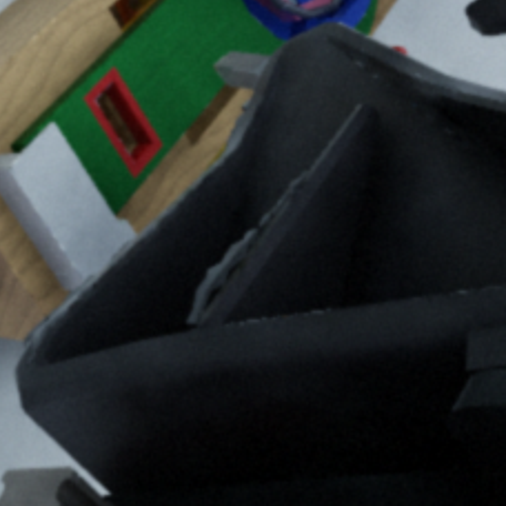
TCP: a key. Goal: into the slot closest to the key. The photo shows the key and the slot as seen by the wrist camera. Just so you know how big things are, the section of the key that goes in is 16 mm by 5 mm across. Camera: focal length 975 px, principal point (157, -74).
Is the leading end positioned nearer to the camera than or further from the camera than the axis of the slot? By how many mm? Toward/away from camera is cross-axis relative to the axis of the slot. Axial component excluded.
2 mm nearer
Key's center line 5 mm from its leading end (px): (247, 90)
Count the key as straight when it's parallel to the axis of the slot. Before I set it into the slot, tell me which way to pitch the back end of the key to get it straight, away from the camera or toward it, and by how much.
Away from the camera by 14°
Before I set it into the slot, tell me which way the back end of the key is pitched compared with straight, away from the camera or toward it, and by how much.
Toward the camera by 14°
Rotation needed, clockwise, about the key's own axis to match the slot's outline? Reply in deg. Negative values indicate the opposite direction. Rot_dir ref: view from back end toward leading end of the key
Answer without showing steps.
3
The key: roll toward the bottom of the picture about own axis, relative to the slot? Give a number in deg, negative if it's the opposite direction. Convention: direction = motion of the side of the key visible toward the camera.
3
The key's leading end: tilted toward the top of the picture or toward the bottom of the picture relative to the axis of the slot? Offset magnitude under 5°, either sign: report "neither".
Up
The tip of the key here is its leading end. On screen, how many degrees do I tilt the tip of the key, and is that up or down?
10°, down
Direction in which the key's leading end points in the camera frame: [-0.49, 0.05, 0.87]
